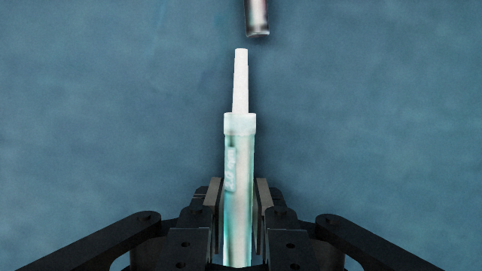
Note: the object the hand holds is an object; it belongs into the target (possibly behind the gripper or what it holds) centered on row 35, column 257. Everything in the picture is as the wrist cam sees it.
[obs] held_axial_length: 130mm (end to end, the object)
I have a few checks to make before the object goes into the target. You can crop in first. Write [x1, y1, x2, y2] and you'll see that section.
[190, 10, 290, 110]
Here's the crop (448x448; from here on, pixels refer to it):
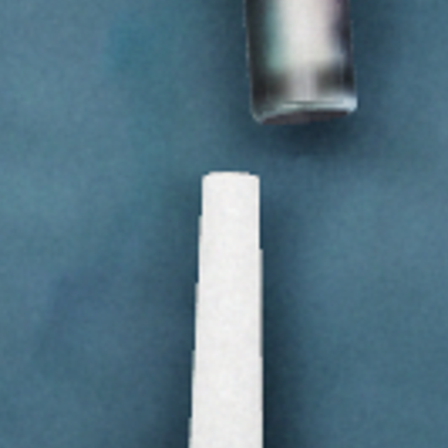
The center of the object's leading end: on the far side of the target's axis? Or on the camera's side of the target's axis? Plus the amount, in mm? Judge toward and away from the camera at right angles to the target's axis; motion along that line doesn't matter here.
Can't tell exactly from this view: probably between 0 mm and 12 mm to the far side. I'd look again from closer, or from another side.
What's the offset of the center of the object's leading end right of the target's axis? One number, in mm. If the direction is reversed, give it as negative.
-8
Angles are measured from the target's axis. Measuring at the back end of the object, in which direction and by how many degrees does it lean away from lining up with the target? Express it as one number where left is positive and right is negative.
+6°
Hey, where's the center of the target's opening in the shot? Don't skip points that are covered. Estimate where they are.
[304, 117]
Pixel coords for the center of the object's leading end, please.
[231, 177]
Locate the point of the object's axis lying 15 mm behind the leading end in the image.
[228, 319]
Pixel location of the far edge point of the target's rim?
[304, 122]
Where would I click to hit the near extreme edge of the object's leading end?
[230, 173]
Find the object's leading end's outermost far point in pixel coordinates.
[232, 181]
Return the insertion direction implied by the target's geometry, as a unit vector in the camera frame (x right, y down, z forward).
[-0.09, -0.98, -0.20]
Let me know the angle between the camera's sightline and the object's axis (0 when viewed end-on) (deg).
82°
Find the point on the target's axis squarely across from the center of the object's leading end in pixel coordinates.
[308, 168]
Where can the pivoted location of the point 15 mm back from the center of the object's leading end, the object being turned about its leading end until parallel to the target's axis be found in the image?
[243, 318]
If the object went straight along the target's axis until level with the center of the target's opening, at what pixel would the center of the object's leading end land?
[227, 127]
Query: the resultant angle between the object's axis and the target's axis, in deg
7°
